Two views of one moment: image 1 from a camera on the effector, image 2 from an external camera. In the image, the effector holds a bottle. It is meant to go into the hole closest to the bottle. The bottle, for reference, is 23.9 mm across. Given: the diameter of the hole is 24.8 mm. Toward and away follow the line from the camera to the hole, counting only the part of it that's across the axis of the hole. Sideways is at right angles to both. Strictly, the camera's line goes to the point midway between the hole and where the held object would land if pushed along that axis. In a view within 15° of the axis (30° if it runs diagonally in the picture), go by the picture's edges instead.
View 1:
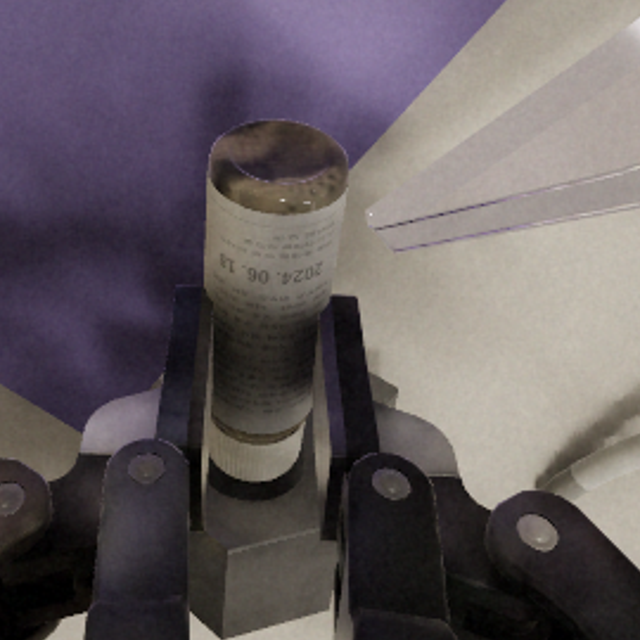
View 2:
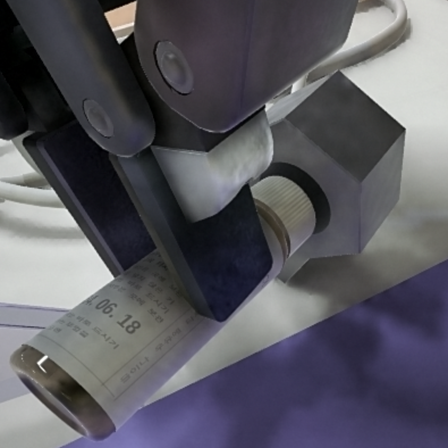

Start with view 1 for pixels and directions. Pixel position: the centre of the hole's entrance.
(249, 454)

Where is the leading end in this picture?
(252, 441)

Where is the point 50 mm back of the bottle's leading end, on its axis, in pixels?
(268, 274)

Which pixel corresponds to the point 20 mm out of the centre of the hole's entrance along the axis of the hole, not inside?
(255, 387)

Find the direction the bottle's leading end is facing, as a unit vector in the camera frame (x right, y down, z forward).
[-0.02, 0.82, 0.58]

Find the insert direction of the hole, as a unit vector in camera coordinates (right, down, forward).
[-0.03, 0.88, 0.47]

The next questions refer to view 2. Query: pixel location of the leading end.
(286, 208)

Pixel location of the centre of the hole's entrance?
(294, 200)

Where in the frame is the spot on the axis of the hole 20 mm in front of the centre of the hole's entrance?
(255, 242)

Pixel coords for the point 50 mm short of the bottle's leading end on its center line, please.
(160, 314)

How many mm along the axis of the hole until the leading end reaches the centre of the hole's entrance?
3.8 mm

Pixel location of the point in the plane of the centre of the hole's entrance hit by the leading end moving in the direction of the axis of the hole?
(293, 201)

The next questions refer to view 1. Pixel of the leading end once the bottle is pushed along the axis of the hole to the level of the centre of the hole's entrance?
(251, 453)

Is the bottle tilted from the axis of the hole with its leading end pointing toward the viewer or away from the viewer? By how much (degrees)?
away, 7.1 degrees

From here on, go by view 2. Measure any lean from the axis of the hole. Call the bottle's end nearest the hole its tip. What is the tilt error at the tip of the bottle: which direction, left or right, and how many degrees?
Right, 5.3°
